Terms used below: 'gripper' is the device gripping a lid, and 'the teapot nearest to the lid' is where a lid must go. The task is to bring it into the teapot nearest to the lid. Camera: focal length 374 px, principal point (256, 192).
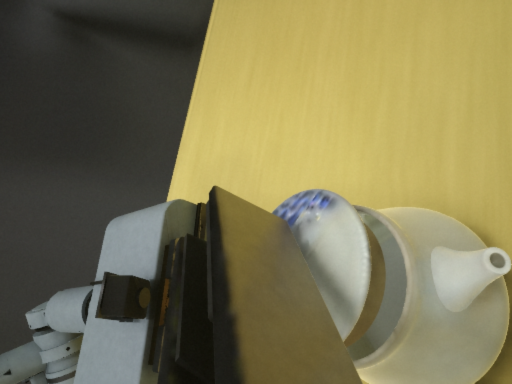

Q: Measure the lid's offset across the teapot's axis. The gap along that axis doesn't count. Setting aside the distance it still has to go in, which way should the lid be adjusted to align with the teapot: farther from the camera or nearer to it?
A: Nearer
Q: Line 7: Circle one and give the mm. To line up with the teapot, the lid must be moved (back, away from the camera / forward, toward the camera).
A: Forward, toward the camera, 1 mm
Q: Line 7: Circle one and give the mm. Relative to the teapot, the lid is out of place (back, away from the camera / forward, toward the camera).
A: Back, away from the camera, 1 mm
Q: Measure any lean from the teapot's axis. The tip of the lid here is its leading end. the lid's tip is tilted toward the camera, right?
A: yes
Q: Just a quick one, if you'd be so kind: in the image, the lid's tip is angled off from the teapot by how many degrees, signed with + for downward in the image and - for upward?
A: +2°
